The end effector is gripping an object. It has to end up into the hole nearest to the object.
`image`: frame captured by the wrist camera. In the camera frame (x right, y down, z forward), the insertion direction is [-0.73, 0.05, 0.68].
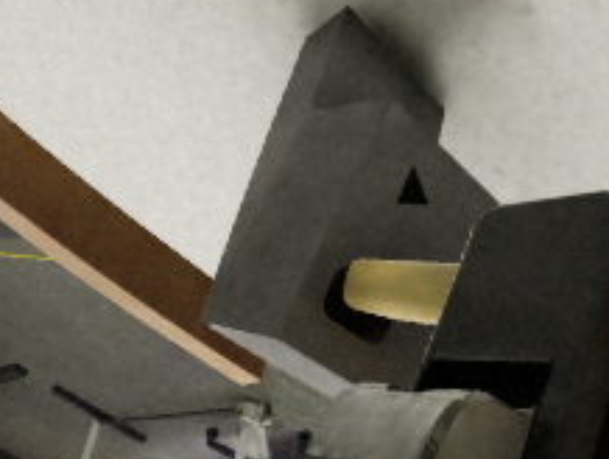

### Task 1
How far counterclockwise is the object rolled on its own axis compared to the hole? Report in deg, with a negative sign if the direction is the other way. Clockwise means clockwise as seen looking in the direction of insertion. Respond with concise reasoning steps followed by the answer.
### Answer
Across its leading end, its midline runs from (365, 311) to (375, 266)
Matched to the hole, that would run from (360, 309) to (379, 268)
So it's rolled about 16° counterclockwise
=> 16
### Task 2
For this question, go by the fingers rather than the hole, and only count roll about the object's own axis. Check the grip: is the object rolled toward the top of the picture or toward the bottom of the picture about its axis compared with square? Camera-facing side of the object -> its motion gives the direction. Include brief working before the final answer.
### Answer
Across its leading end, its midline runs from (365, 311) to (375, 266)
Square in the fingers, that would run from (360, 308) to (380, 269)
So it's rolled about 19° toward the bottom of the picture
=> down
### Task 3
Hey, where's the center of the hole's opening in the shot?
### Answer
(360, 306)
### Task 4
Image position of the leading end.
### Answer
(370, 288)
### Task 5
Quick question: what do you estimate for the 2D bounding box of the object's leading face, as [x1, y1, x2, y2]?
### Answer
[334, 257, 403, 318]
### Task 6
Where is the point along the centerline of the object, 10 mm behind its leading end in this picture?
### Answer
(410, 292)
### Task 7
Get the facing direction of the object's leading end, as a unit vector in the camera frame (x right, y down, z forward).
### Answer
[-0.69, 0.06, 0.72]
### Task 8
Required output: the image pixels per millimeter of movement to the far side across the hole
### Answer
4.8
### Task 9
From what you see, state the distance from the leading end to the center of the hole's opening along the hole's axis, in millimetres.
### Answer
1.9 mm
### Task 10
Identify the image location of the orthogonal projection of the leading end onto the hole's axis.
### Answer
(368, 307)
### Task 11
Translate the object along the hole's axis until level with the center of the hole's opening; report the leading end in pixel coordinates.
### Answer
(362, 287)
